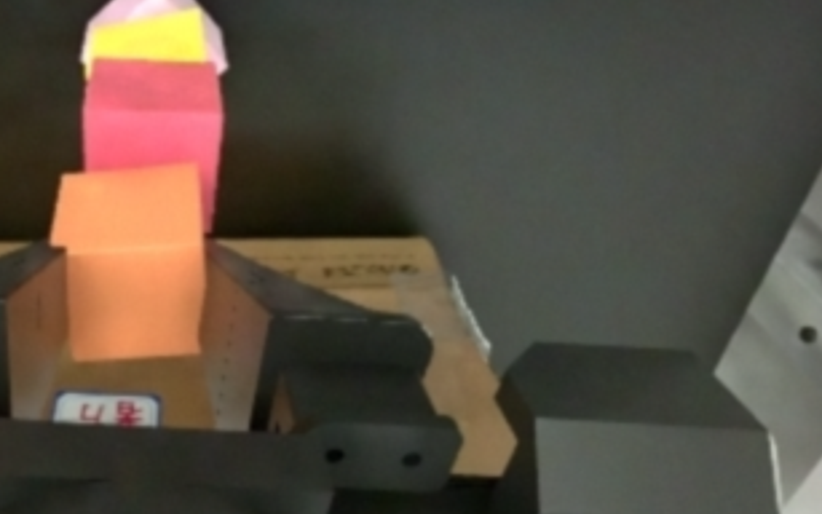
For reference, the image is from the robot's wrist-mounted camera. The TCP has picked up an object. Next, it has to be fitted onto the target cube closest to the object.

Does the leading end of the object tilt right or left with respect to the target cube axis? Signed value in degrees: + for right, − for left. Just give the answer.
0.3
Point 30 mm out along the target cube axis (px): (149, 242)
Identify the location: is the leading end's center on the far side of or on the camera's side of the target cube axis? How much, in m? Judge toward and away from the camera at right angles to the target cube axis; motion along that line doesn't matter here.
0.0133 m to the far side
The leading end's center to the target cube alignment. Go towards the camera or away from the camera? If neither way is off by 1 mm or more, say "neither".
Towards
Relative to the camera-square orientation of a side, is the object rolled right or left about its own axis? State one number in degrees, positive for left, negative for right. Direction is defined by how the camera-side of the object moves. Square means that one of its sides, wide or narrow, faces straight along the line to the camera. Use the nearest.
9.1
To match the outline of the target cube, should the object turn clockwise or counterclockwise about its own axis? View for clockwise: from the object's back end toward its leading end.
Clockwise
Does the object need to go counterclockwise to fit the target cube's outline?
No
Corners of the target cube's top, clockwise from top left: (82, 108), (225, 114), (211, 235), (85, 230)
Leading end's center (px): (137, 221)
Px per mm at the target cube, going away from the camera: 3.3
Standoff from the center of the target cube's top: 0.0021 m
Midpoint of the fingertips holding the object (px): (142, 246)
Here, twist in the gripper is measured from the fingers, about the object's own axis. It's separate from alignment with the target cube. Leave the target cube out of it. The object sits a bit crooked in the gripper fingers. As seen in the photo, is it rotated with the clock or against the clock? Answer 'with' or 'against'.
against
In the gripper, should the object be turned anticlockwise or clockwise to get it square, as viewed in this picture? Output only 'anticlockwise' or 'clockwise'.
clockwise
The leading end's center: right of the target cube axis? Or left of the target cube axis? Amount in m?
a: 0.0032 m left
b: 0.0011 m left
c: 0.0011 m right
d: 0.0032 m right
a
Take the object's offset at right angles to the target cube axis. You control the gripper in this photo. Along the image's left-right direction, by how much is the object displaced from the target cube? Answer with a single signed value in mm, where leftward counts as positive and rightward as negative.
+3.2 mm
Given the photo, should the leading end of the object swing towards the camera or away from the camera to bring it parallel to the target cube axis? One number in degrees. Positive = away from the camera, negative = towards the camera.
1.1
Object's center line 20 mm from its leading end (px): (135, 267)
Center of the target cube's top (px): (150, 176)
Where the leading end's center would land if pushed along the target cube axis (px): (137, 217)
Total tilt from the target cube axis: 1.1°
